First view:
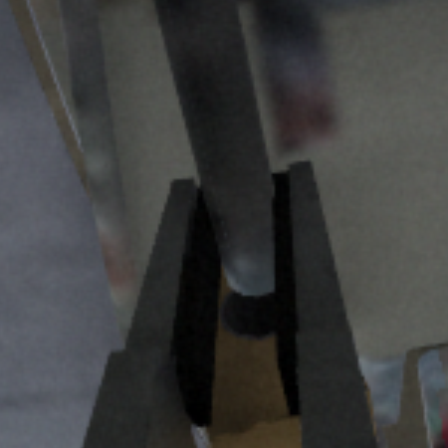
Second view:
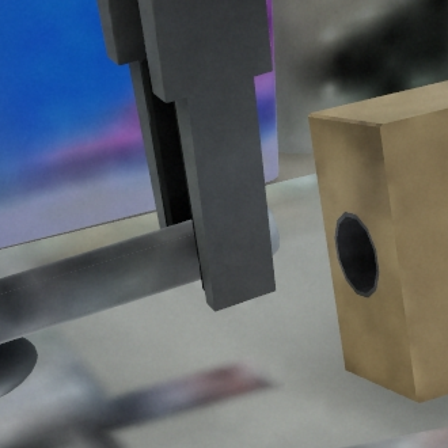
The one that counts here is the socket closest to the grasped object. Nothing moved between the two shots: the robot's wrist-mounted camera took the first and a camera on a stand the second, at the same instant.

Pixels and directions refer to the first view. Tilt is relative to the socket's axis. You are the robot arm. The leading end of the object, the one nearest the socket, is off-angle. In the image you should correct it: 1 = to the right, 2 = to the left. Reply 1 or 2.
1

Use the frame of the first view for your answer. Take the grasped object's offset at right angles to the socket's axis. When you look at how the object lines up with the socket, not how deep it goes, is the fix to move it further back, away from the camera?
Yes

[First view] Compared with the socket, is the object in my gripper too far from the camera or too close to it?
It's too close to the camera.

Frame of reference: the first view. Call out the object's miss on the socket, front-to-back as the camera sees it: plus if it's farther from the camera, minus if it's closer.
-10 mm

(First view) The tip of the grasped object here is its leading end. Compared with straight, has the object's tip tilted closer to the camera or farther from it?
Closer to the camera.

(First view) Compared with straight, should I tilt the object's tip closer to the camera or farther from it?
Farther from the camera.

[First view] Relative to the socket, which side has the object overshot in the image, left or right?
Right
